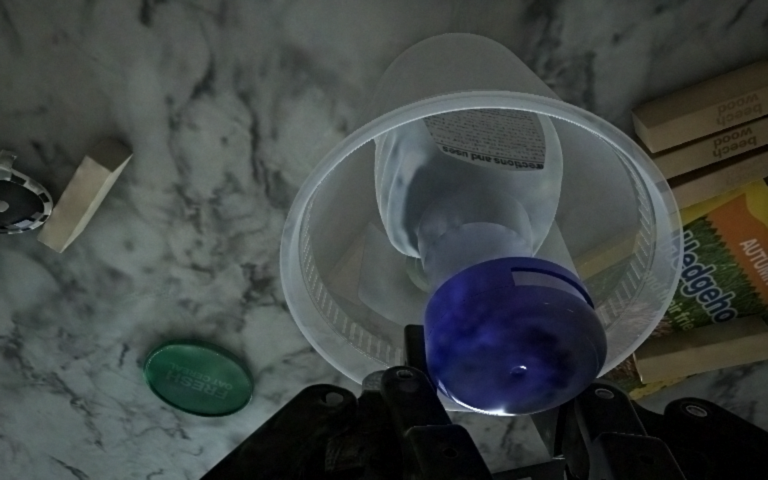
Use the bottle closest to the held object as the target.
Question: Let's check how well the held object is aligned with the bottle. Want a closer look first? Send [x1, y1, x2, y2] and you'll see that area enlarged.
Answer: [440, 170, 700, 430]
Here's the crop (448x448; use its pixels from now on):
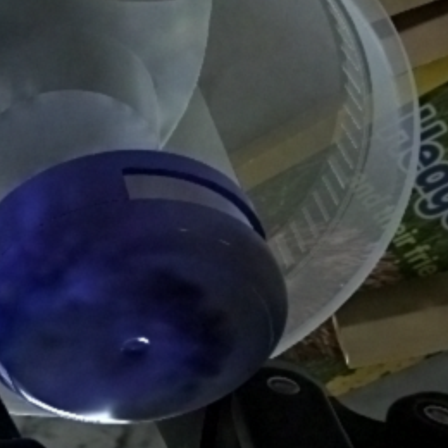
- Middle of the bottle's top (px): [65, 168]
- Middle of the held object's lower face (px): [113, 257]
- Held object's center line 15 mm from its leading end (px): [134, 343]
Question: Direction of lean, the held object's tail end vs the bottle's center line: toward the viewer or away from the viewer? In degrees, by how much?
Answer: Away, 3.8 degrees
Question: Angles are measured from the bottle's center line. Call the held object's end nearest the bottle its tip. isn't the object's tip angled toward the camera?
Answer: yes
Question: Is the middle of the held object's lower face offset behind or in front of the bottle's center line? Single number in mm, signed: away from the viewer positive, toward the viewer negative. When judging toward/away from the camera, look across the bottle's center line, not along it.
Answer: -0.3
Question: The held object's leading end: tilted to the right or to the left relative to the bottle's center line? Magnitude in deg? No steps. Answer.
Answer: Left, 2.4 degrees
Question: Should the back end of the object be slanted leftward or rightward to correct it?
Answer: It should be slanted leftward.
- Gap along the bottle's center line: 22.2 mm
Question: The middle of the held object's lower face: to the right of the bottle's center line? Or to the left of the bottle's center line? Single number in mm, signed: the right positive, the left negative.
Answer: 5.0
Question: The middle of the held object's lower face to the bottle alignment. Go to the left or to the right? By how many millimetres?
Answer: Left, 5.0 mm
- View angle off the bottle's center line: 37.8 degrees
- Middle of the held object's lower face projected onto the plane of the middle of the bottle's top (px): [95, 162]
